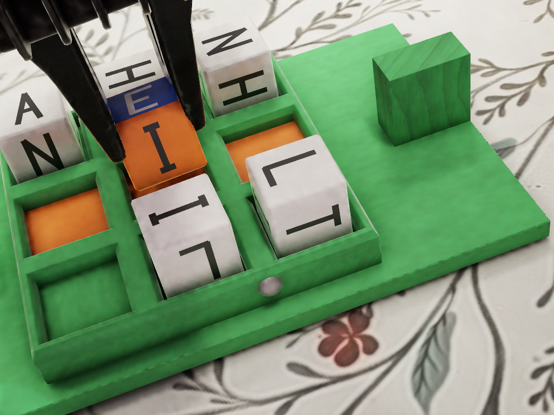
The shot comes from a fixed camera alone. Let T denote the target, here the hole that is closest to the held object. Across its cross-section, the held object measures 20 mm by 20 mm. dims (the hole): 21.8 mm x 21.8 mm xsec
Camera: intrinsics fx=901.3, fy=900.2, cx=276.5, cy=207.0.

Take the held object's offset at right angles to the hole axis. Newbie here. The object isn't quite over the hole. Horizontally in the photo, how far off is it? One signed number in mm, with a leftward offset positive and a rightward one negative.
-1.5 mm
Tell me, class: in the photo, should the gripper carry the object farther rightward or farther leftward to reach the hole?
It should carry it farther leftward.
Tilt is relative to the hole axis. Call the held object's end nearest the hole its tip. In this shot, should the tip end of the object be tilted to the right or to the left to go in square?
It should be tilted to the left.
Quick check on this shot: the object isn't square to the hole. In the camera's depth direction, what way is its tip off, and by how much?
Toward the camera, 14°
